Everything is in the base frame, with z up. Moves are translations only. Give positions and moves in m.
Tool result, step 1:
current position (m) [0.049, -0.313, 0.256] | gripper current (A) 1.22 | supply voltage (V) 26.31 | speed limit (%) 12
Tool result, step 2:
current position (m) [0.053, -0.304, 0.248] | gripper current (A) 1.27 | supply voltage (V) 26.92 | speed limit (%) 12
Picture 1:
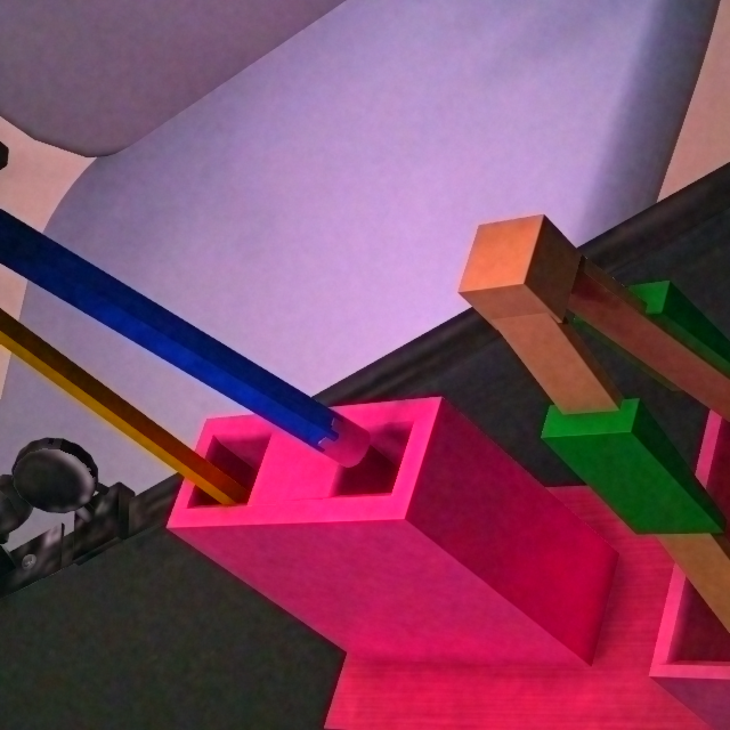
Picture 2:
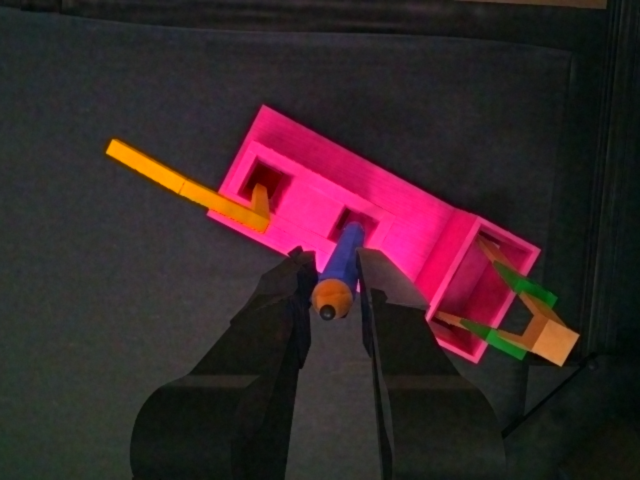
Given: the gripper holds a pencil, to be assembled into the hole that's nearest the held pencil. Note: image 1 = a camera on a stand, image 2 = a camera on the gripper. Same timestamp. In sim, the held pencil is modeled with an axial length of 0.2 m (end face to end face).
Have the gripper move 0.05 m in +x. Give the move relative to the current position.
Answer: [0.050, 0.000, 0.000]
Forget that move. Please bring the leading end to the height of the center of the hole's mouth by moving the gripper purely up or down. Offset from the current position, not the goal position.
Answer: [0.000, 0.000, -0.005]
